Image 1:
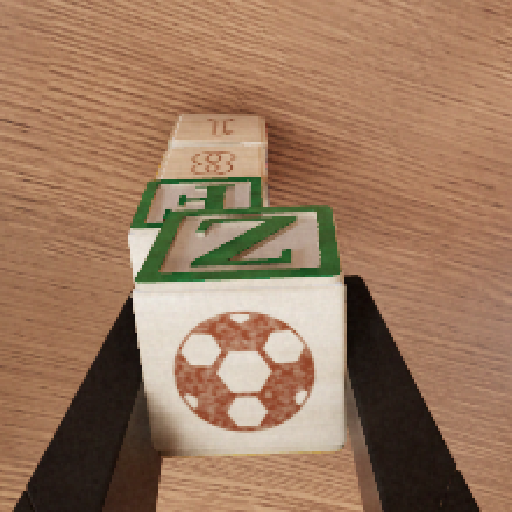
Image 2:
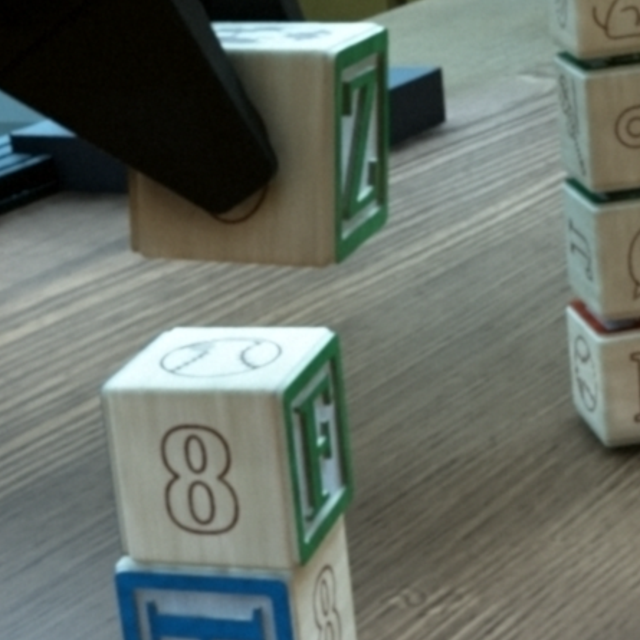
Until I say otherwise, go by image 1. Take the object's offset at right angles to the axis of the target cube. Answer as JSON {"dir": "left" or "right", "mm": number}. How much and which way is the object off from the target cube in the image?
{"dir": "right", "mm": 10.9}
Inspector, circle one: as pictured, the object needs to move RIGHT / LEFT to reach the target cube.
Left
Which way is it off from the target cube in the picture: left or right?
Right
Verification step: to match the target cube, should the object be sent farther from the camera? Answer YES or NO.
YES
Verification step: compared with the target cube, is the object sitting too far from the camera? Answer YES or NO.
NO
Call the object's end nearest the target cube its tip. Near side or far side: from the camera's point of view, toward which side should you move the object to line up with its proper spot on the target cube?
Far side
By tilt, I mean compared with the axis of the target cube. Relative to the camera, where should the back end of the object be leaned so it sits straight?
Away from the camera
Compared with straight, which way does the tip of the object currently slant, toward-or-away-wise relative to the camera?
Away from the camera
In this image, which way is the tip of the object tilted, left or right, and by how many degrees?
Right, 4 degrees
